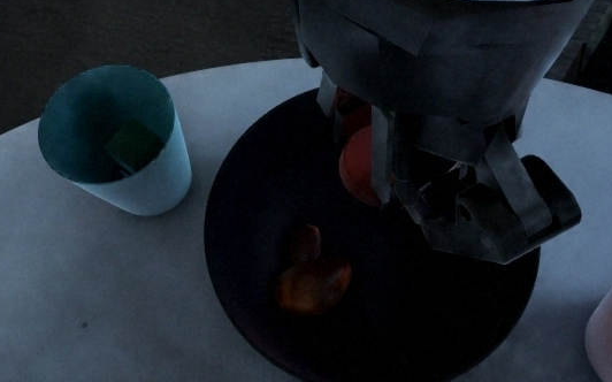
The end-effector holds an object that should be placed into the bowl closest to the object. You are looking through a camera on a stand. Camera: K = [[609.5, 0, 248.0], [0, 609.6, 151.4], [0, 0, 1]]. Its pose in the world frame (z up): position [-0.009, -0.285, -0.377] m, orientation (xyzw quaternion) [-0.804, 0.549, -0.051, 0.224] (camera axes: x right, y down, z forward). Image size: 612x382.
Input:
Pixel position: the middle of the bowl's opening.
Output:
[363, 220]

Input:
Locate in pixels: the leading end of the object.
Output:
[378, 170]

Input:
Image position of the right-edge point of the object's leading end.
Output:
[417, 175]

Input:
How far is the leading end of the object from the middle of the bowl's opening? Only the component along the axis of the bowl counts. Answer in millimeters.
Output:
31 mm

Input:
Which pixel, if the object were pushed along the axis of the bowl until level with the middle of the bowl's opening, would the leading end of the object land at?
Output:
[376, 193]

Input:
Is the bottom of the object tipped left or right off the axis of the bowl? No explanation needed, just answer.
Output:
Left

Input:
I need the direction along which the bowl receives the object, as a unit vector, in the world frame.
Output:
[0.00, 0.00, -1.00]

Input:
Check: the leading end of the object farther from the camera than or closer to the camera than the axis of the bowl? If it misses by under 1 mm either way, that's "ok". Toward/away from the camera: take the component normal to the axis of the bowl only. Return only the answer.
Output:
Farther

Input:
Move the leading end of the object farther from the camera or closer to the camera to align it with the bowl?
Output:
Closer

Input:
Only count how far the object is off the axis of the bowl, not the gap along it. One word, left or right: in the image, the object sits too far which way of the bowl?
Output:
right

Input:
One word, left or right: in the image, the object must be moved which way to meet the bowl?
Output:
left

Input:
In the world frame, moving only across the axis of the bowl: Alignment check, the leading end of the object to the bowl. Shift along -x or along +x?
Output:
-x

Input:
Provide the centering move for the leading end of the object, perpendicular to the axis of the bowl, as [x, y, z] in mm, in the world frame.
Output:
[-16.7, 1.4, 0.0]

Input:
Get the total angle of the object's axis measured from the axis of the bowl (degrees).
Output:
12.1 deg
